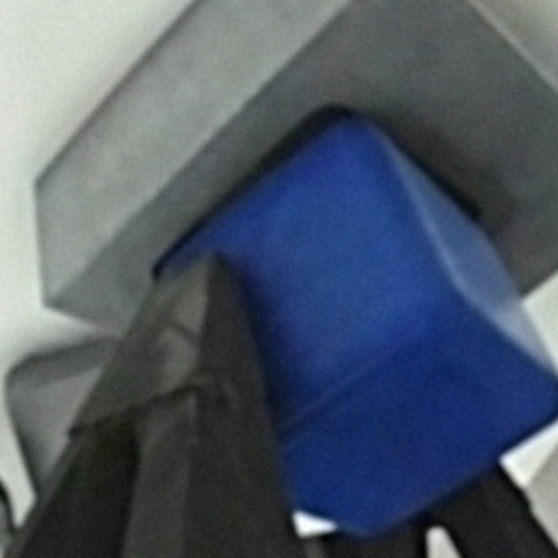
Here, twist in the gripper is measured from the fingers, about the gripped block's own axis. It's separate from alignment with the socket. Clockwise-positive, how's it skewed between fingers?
+6°

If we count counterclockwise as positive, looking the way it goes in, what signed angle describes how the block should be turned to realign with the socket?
6°

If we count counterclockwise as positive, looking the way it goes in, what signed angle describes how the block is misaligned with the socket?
-6°

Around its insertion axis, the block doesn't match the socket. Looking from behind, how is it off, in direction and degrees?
Clockwise by 6°
